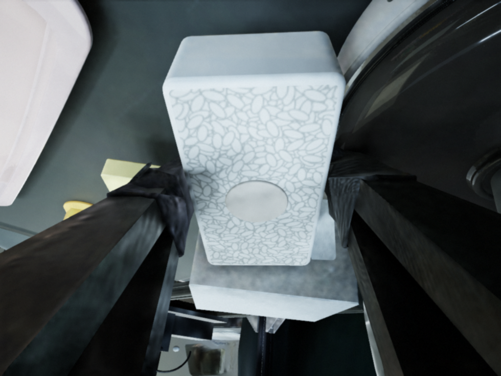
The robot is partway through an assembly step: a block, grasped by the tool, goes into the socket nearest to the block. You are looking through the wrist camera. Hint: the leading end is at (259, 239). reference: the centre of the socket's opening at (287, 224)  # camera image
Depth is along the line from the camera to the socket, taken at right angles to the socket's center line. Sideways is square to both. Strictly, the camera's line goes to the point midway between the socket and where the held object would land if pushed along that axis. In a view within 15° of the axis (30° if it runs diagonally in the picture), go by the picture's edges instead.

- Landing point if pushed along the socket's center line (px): (255, 248)
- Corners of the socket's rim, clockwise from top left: (243, 189), (333, 200), (336, 262), (236, 250)
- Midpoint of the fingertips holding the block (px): (256, 157)
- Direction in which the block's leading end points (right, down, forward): [0.05, 0.68, 0.73]
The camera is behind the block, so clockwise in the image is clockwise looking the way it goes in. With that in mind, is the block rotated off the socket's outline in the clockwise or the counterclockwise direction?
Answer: It's rotated off in the counterclockwise direction.
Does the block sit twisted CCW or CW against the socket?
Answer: It sits twisted 3.3° CCW.
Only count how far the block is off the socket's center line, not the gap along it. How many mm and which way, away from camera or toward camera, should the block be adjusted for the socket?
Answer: 16 mm away from the camera.
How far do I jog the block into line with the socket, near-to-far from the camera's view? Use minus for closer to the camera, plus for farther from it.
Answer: +16 mm
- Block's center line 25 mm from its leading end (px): (257, 195)
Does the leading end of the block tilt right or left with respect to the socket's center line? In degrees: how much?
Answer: 13.8° right
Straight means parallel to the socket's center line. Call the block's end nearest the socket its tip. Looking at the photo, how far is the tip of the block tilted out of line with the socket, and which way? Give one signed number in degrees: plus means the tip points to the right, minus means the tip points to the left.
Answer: 13.8°
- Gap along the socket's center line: 11 mm
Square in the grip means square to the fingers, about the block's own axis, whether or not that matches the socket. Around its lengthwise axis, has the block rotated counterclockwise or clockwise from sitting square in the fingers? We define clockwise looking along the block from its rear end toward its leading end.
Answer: Clockwise
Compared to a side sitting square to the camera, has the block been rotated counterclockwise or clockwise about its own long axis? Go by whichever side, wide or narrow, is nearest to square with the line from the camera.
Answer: Clockwise
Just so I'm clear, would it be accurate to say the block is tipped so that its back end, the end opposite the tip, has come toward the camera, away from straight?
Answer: No
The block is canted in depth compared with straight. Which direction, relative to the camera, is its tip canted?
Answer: Toward the camera
